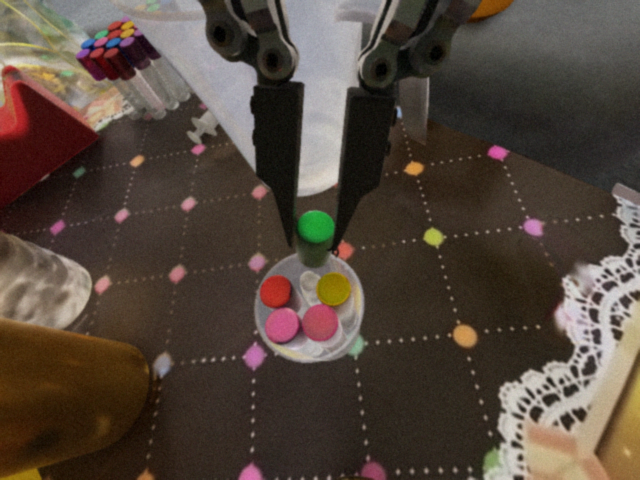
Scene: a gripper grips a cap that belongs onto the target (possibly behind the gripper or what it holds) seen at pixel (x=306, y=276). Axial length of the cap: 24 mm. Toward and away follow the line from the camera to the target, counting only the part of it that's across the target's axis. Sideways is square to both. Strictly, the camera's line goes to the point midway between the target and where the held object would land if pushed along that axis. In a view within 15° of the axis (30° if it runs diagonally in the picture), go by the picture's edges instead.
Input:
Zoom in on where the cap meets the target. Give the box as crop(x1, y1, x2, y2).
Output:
crop(250, 220, 350, 320)
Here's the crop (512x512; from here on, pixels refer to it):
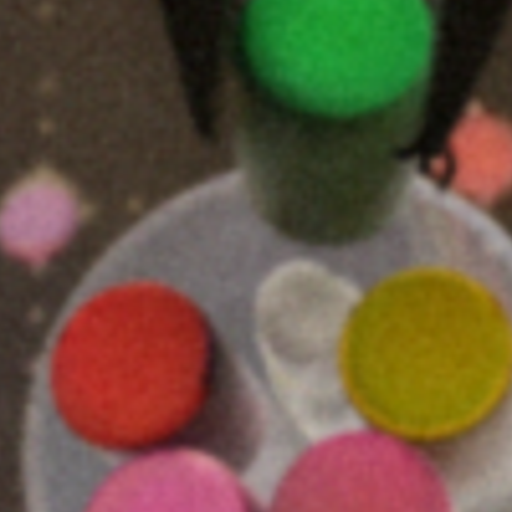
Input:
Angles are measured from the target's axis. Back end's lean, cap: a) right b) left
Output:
a
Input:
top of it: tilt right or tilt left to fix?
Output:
left
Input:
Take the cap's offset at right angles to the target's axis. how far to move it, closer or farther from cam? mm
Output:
closer, 3.1 mm
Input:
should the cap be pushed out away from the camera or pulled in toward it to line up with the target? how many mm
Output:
pulled in toward the camera, 3.1 mm
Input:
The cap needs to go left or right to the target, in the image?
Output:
Left
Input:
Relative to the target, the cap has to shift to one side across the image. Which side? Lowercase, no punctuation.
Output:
left
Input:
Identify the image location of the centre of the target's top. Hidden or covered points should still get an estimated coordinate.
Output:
[291, 291]
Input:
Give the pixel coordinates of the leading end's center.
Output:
[327, 164]
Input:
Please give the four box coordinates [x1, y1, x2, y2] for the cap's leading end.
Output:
[238, 86, 415, 246]
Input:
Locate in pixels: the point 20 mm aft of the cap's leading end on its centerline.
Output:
[334, 55]
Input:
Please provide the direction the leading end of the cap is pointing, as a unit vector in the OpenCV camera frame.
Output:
[-0.05, 0.47, 0.88]
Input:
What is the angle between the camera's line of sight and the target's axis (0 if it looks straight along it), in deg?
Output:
22.3°
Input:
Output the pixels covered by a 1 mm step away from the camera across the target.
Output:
9.3
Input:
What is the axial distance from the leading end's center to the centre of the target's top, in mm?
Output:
15.2 mm
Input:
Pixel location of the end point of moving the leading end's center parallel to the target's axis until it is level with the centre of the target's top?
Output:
[354, 224]
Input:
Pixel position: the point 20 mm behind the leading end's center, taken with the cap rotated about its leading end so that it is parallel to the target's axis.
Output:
[282, 64]
